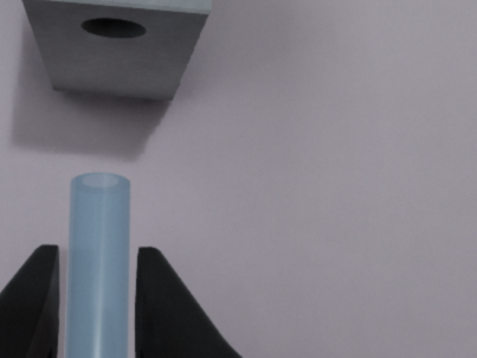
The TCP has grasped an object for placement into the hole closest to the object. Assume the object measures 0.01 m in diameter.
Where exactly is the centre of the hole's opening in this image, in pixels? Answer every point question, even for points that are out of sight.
(113, 28)
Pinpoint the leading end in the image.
(100, 180)
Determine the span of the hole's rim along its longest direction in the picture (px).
66 px
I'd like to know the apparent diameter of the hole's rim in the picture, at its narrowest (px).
19 px
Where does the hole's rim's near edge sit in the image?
(114, 18)
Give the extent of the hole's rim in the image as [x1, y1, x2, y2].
[80, 18, 146, 38]
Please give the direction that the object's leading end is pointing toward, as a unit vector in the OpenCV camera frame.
[0.00, -0.87, 0.50]
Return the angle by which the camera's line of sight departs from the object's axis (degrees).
69°
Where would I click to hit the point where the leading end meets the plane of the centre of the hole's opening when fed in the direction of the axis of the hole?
(113, 40)
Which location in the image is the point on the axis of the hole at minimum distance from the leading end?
(100, 177)
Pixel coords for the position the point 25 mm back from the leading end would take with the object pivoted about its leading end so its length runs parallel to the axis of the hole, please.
(85, 343)
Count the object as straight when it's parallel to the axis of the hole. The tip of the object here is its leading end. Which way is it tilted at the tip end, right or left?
left
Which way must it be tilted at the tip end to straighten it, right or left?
right
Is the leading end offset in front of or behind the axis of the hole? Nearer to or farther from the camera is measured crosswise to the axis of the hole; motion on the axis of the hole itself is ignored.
Behind
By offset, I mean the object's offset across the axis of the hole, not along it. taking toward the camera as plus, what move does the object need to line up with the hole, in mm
+7 mm
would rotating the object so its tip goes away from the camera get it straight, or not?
no
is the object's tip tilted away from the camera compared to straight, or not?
yes
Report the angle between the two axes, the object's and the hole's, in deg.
17°
